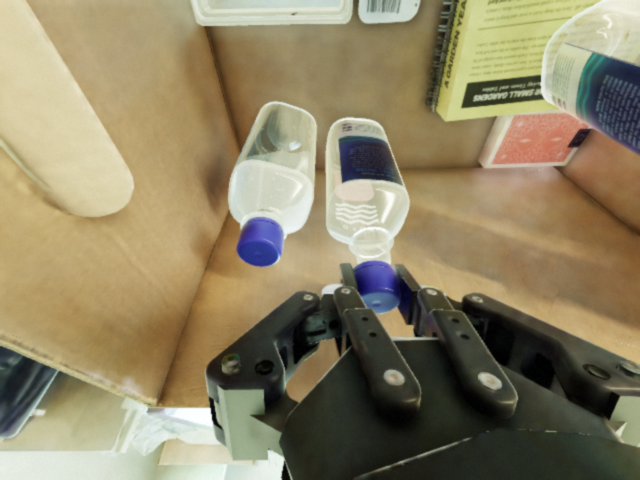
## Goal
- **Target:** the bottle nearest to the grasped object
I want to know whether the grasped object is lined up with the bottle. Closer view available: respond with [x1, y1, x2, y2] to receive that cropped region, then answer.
[310, 220, 410, 320]
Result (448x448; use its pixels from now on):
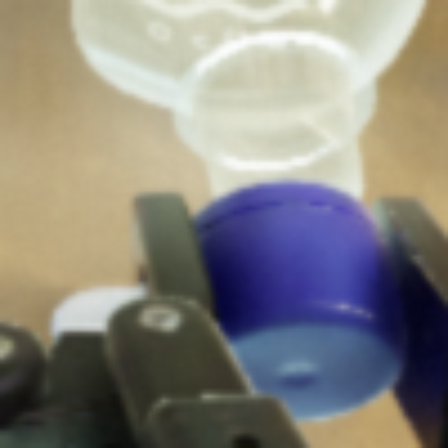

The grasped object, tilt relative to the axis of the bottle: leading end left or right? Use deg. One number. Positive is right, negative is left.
0

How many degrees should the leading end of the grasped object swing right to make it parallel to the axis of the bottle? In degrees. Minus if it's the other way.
0

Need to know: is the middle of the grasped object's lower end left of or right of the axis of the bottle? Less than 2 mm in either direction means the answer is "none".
Left

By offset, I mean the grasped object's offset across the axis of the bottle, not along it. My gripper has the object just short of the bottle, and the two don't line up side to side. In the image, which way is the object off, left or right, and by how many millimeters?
Left, 2.8 mm

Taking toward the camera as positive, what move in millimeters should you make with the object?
-6.7 mm

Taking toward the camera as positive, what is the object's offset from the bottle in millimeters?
6.7 mm

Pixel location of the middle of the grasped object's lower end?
[276, 240]

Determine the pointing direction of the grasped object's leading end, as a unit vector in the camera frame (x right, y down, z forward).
[0.02, -0.71, 0.70]

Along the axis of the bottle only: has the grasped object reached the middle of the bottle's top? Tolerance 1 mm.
No

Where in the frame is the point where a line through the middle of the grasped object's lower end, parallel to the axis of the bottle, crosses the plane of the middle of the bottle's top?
[265, 169]

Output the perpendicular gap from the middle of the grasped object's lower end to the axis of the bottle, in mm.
7.3
